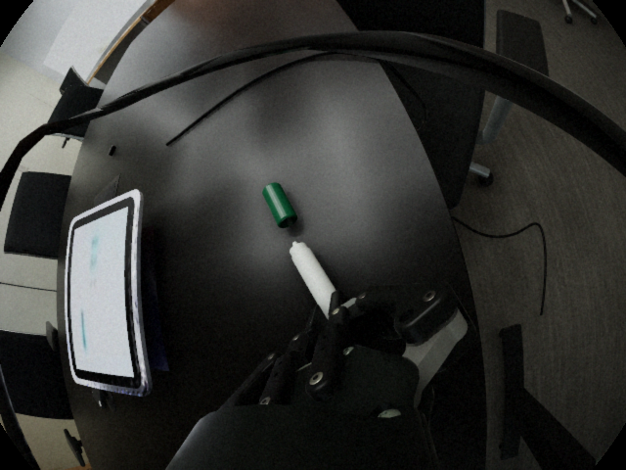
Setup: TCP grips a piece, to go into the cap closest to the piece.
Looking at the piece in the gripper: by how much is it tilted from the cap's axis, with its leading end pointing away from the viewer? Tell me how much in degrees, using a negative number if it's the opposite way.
+6.9
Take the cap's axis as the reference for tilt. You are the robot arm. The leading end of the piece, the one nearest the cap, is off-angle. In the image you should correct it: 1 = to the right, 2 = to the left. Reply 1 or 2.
1
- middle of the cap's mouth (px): x=288, y=222
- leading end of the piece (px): x=293, y=242
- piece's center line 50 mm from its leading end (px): x=323, y=292
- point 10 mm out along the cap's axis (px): x=293, y=231
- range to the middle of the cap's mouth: 21.6 cm
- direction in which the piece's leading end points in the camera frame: [-0.48, -0.74, 0.48]
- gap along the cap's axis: 18.5 mm
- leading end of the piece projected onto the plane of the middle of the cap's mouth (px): x=284, y=224
